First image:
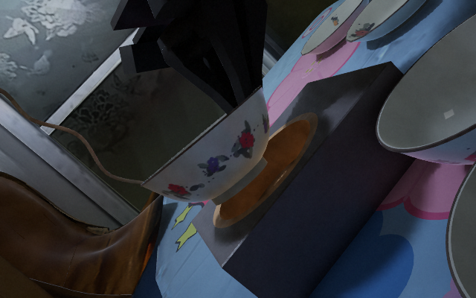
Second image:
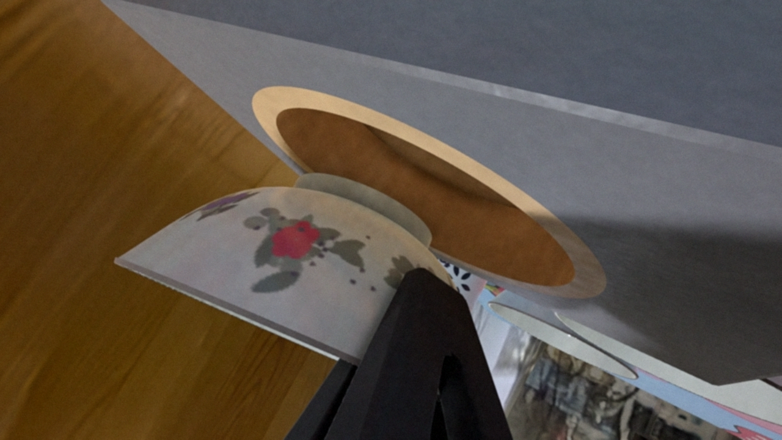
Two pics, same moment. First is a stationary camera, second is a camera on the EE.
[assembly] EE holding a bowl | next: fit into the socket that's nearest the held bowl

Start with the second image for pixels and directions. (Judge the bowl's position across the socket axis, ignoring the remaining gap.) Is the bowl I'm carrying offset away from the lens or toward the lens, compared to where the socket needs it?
It's offset away from the lens.

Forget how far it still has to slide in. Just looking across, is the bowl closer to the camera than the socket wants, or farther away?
farther away

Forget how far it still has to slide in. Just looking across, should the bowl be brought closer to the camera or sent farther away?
closer

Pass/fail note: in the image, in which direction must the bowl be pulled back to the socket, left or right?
Right

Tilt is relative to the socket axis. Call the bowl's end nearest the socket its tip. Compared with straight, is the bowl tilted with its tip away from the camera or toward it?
It's tilted with its tip away from the camera.

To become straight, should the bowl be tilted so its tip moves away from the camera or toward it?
It should be tilted so its tip moves toward the camera.

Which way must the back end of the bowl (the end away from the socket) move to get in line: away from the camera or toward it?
Away from the camera

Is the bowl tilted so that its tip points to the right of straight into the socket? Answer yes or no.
no
